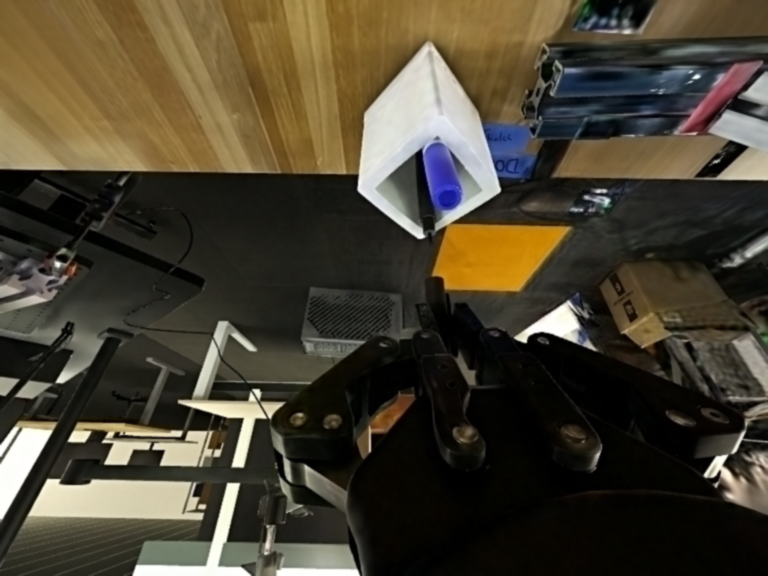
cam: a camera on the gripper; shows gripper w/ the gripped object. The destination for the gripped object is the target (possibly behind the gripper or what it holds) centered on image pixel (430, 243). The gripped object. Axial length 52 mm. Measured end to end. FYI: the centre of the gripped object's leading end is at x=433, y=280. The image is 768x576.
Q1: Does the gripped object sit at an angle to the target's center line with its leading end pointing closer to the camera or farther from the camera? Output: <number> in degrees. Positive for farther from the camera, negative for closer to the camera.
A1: -9.2
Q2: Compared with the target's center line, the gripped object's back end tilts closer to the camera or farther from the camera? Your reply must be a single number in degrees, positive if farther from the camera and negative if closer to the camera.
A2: +9.2
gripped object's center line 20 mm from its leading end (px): x=436, y=309
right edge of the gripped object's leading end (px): x=443, y=279
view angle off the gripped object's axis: 66.1°
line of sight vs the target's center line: 49.7°
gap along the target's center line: 30.1 mm
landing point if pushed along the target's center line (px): x=430, y=244
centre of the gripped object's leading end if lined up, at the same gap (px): x=433, y=279
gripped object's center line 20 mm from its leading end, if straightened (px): x=436, y=307
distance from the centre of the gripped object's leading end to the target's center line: 0.2 mm
